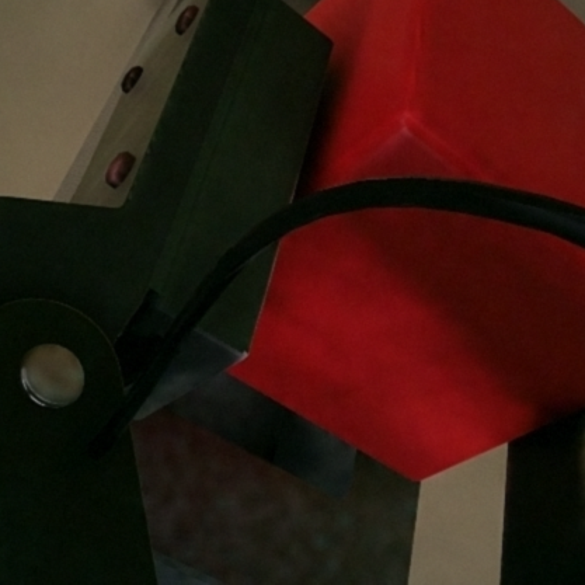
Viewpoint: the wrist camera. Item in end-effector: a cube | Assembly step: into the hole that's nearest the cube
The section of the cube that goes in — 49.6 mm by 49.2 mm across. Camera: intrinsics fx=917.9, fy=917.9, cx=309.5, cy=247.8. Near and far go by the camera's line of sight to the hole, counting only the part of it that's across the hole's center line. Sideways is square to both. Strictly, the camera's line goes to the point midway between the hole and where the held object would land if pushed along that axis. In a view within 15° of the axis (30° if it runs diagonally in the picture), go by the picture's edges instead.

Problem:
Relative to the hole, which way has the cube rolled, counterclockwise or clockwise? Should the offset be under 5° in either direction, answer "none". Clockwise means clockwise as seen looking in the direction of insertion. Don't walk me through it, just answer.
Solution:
none
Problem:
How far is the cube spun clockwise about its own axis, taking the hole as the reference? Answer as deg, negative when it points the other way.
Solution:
-2
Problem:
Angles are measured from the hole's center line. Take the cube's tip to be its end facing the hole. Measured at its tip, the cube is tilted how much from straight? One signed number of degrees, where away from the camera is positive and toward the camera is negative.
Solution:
-4°
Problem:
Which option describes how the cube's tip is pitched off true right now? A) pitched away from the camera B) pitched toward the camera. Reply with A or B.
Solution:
B
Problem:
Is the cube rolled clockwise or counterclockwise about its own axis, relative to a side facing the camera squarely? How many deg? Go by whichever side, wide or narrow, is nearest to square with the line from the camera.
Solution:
31° counterclockwise
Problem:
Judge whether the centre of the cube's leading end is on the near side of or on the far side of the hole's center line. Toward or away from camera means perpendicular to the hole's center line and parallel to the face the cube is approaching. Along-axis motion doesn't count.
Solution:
Near side
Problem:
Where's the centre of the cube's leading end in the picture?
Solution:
(312, 282)
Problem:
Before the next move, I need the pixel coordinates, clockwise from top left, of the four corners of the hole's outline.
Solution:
(171, 130), (389, 269), (346, 503), (67, 356)
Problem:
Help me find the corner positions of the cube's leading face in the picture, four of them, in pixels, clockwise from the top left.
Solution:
(218, 97), (432, 251), (415, 488), (137, 328)
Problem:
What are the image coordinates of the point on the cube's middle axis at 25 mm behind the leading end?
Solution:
(423, 202)
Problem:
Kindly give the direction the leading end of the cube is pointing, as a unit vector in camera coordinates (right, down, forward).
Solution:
[-0.62, 0.47, 0.62]
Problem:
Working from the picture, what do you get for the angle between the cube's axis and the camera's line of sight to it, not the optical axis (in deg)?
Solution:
50
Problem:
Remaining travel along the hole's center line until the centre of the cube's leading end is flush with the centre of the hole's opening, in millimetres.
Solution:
17.7 mm
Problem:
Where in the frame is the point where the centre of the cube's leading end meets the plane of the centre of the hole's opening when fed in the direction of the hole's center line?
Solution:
(253, 329)
